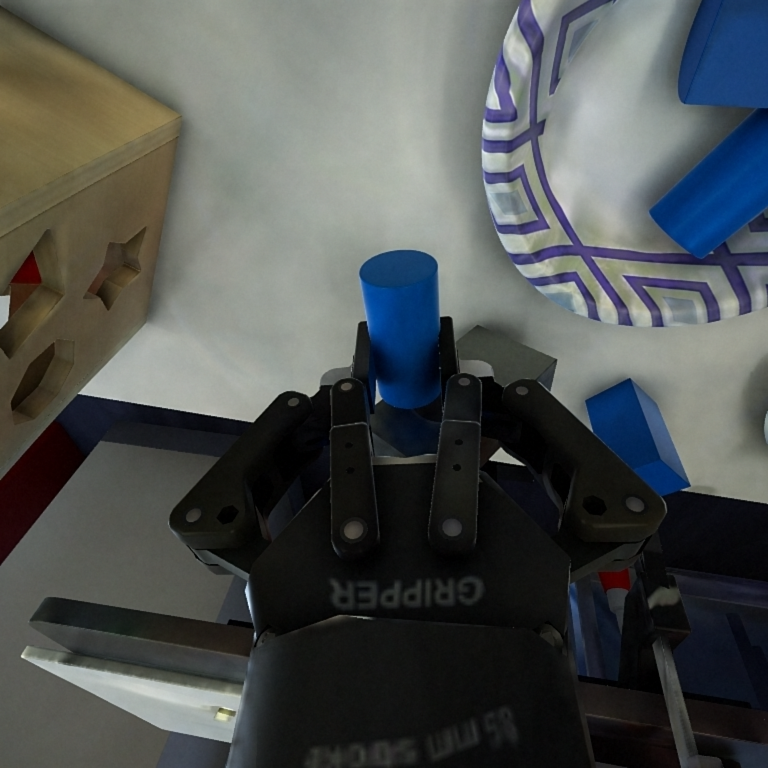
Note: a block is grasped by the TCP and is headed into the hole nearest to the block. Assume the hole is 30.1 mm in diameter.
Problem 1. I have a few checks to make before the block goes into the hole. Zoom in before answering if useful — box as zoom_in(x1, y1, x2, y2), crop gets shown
zoom_in(260, 210, 520, 470)
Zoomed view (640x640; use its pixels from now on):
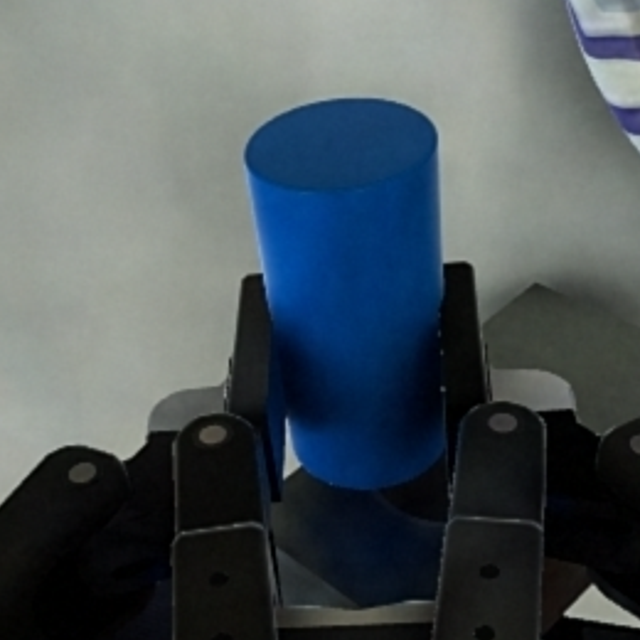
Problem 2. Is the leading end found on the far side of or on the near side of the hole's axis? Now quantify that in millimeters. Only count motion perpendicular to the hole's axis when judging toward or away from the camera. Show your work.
Leading end at (369, 434), hole at (449, 464)
Gap along the axis ≈ 9.6 mm
Pushed straight in, it lands at (372, 470)
Its miss has a component of 3.1 px to the near side
Scale that way ≈ 3.71 px/mm
Offset = 3.1 / 3.71 = 0.8 mm
Final answer: near side, 0.8 mm
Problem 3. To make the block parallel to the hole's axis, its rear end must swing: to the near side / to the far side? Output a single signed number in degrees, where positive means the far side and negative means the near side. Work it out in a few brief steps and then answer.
Leading end at (369, 434)
50 mm back along its center line: (345, 199)
If it were straight, that would be at (351, 201)
The difference has a component of 3.0 px to the far side
At about 3.44 px/mm, that's 3.0 / 3.44 = 0.9 mm
Its rear end leans asin(0.9 / 50) = 1° that way, so its leading end points to the near side
Final answer: -1
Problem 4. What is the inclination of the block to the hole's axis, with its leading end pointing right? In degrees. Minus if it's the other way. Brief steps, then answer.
Leading end at (369, 434)
50 mm back along its center line: (345, 199)
If it were straight, that would be at (351, 201)
The difference has a component of 5.8 px left
At about 6.43 px/mm, that's 5.8 / 6.43 = 0.9 mm
Its rear end leans asin(0.9 / 50) = 1° that way, so its leading end points right
Final answer: +1
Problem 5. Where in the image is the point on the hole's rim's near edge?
(454, 523)
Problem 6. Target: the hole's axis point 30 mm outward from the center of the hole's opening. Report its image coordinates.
(448, 342)
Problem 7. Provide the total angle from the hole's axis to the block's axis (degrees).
1°
